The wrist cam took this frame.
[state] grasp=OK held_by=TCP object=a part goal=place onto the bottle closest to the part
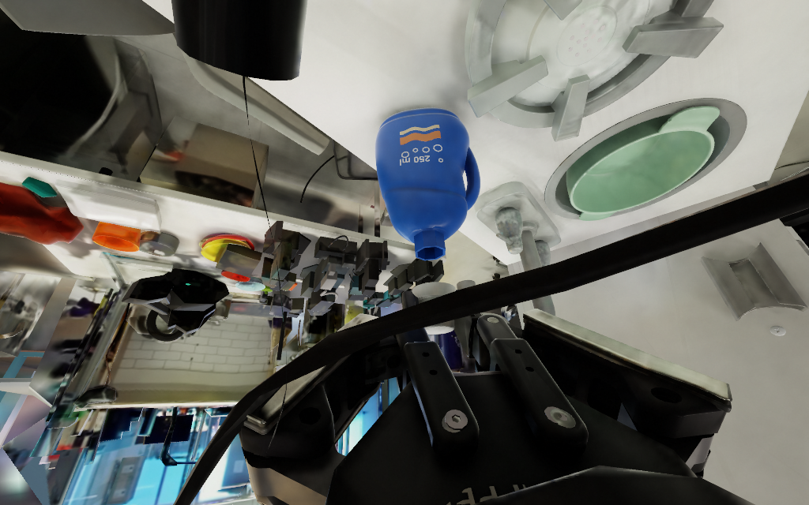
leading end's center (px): x=433, y=289
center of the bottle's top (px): x=430, y=253
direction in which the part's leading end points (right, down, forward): [-0.04, -0.88, 0.47]
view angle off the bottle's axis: 62°
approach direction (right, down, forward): [-0.05, -0.88, 0.47]
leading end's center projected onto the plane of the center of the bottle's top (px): x=429, y=251
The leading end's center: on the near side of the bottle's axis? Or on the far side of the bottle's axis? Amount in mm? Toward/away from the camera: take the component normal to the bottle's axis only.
2.3 mm to the near side
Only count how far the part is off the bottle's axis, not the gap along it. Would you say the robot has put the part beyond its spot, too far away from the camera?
No
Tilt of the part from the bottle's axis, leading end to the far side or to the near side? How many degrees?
0°
